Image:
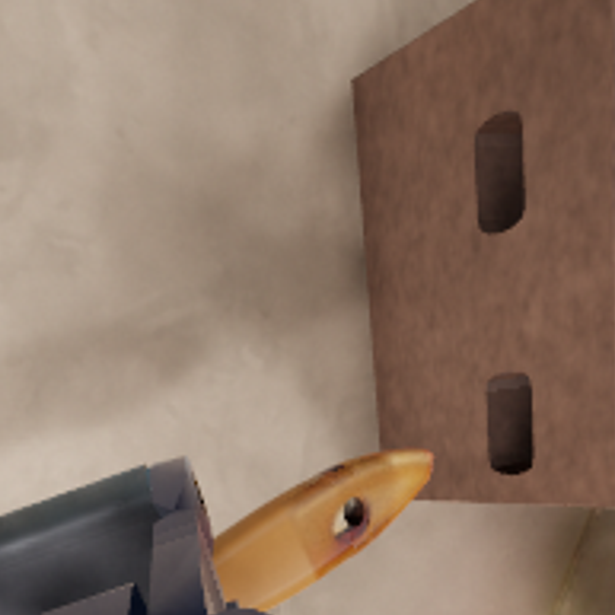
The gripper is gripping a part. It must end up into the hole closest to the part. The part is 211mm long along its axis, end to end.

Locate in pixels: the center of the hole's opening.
(509, 424)
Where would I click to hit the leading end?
(429, 455)
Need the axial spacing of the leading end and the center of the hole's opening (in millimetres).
26 mm
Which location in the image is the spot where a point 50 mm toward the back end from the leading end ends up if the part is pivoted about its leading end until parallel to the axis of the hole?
(249, 490)
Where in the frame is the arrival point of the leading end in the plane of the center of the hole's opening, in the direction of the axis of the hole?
(509, 440)
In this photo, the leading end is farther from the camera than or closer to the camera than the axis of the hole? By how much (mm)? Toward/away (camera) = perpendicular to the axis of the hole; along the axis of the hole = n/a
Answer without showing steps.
Farther, 1 mm
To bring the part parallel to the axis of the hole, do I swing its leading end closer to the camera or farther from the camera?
Closer
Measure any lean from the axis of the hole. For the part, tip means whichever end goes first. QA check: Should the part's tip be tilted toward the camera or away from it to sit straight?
The tip should be tilted 7° toward the camera.
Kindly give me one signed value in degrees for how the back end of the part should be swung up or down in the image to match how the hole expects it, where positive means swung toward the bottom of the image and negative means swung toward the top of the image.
-15°
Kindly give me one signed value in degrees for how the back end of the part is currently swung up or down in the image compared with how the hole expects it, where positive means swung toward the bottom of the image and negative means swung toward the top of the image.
+15°
